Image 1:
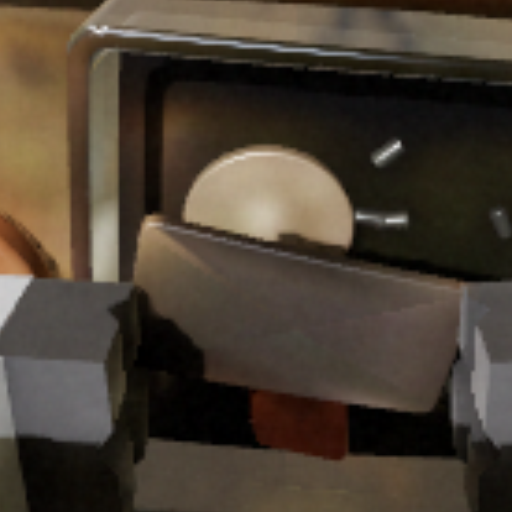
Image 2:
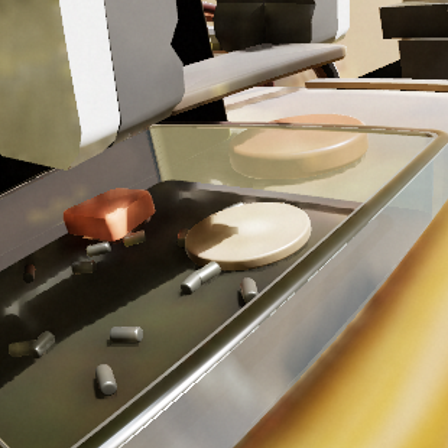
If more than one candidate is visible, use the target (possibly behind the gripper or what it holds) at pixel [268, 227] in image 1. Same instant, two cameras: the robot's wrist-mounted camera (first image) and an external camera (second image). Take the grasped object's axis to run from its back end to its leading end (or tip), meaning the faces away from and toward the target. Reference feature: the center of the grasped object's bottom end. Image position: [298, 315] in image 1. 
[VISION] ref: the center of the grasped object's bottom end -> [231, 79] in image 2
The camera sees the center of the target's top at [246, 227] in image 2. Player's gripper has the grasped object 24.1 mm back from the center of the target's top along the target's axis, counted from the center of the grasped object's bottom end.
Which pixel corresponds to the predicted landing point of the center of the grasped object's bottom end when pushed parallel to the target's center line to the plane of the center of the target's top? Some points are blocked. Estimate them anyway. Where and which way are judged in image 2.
[263, 243]
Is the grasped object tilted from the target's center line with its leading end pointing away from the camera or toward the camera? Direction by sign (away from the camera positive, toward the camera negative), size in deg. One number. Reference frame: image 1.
3.3
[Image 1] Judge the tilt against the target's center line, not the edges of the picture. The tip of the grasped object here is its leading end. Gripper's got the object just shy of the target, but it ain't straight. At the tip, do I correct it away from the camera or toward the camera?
Toward
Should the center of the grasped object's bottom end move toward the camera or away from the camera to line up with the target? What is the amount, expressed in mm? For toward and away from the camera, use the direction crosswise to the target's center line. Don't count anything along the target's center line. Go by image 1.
Away, 6 mm
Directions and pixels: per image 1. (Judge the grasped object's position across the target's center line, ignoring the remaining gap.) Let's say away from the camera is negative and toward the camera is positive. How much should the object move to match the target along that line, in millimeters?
-6 mm
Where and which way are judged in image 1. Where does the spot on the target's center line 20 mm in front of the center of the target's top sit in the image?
[260, 333]
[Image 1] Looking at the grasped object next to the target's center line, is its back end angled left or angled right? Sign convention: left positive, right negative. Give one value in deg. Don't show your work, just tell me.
-0.4
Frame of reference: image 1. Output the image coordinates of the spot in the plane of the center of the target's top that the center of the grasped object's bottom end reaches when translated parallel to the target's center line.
[301, 186]
